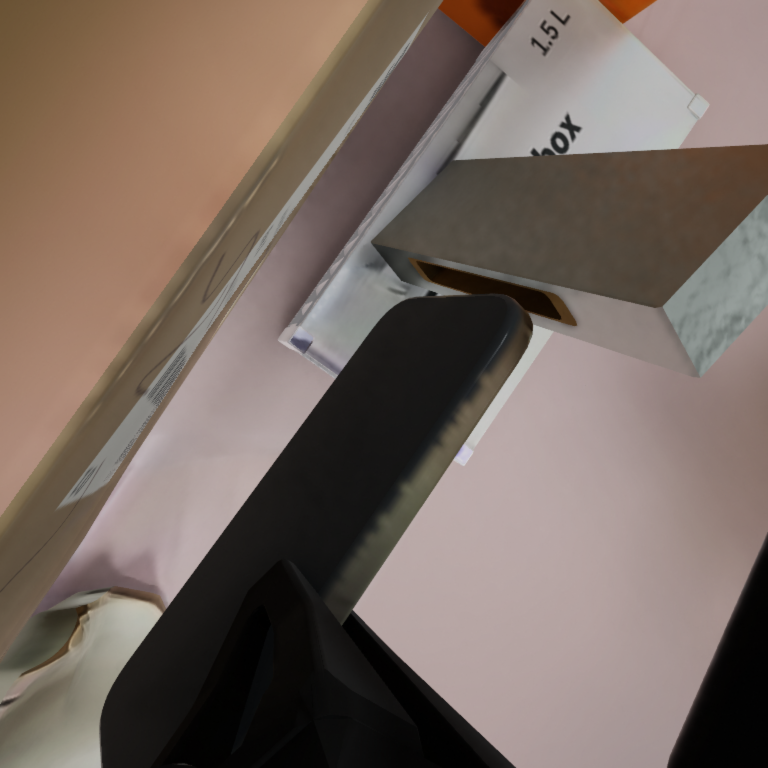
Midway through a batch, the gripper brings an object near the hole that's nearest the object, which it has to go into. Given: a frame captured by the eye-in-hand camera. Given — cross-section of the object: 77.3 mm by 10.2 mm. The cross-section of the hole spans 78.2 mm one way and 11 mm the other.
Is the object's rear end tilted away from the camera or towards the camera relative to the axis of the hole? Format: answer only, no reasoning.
towards
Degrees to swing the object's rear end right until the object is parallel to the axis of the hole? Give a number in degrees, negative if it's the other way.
-9
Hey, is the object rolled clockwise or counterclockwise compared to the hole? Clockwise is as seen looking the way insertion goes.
counterclockwise
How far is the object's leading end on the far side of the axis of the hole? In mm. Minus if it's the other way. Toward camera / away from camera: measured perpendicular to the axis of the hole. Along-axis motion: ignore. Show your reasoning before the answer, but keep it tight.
Leading end at (461, 302), hole at (477, 286)
Gap along the axis ≈ 9.5 mm
Pushed straight in, it lands at (482, 281)
Its miss has a component of 6.6 px towards the camera
Scale that way ≈ 0.98 px/mm
Offset = 6.6 / 0.98 = 6.7 mm
So: -6.7
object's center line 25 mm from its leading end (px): (416, 366)
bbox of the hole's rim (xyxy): [414, 260, 564, 321]
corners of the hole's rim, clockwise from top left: (414, 260), (545, 293), (564, 321), (430, 281)
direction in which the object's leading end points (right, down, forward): [0.57, -0.80, 0.19]
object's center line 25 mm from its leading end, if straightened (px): (406, 359)
